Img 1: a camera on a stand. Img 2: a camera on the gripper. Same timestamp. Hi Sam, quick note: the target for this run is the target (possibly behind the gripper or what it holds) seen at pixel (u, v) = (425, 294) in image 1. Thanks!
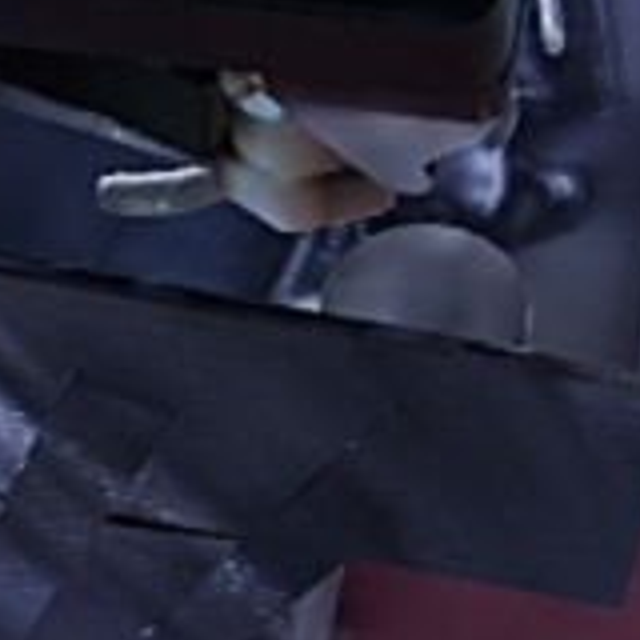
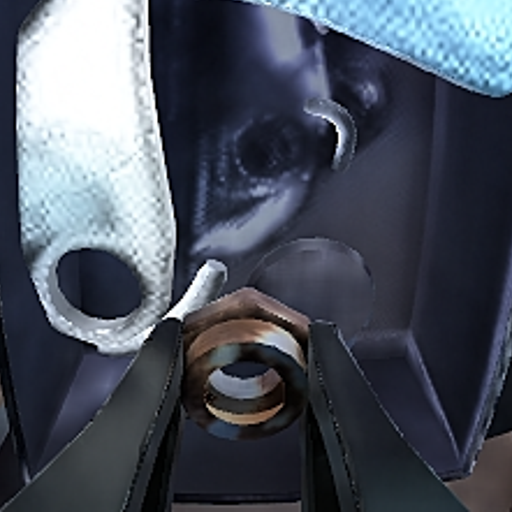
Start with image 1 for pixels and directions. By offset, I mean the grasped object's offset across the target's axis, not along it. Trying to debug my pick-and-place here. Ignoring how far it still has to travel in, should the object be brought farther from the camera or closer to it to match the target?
Closer
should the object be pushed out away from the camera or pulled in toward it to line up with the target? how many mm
pulled in toward the camera, 6.3 mm
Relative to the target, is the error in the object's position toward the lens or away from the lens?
Away from the lens
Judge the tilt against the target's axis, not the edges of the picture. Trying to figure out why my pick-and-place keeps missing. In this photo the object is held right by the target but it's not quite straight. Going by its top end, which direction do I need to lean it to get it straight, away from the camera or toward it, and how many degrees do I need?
Toward the camera, 5°
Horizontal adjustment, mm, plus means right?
15.1 mm
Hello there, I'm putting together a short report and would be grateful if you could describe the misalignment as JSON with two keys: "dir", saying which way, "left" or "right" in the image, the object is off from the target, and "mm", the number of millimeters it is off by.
{"dir": "left", "mm": 15.1}
